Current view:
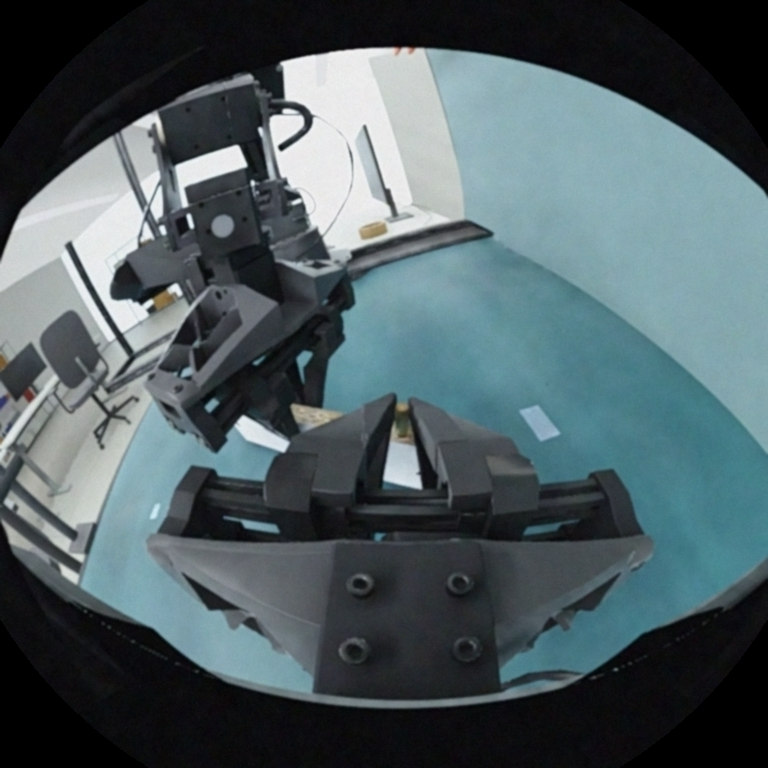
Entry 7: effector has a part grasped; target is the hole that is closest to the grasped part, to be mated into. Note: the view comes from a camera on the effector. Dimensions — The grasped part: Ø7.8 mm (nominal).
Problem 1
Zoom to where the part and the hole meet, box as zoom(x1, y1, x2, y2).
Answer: zoom(350, 380, 450, 480)
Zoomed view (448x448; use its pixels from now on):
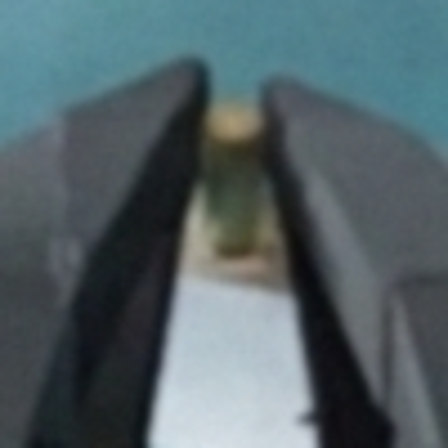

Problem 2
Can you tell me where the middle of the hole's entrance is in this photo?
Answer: (239, 238)

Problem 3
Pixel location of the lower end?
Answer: (231, 228)

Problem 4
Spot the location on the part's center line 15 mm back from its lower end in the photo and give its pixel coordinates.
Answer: (233, 164)

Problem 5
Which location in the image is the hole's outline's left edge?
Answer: (210, 248)

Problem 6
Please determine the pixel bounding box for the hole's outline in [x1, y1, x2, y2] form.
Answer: [209, 214, 269, 262]

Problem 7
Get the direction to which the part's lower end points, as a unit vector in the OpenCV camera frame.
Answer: [0.03, 0.63, 0.78]

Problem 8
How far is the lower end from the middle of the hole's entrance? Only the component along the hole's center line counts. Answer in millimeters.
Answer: 4.2 mm

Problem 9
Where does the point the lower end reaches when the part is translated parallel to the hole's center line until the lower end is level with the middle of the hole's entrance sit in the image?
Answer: (238, 248)

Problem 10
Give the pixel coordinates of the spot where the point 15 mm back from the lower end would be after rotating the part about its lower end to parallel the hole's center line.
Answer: (202, 149)

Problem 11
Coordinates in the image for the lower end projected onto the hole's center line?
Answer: (231, 217)

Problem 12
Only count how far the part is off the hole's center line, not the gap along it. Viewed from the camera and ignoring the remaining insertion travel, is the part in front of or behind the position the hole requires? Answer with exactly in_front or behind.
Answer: in_front

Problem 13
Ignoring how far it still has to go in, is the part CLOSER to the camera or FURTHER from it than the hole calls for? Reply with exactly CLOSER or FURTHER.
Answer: CLOSER

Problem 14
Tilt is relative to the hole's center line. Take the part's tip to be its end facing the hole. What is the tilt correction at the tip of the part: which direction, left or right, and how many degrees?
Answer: Right, 11°

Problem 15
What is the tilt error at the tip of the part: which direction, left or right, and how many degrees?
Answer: Left, 11°

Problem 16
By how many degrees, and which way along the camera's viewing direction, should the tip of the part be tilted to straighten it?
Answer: 14° toward the camera

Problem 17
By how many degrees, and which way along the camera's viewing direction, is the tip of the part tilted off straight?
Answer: 14° away from the camera

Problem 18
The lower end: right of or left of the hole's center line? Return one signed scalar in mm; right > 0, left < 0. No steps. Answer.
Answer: -0.6
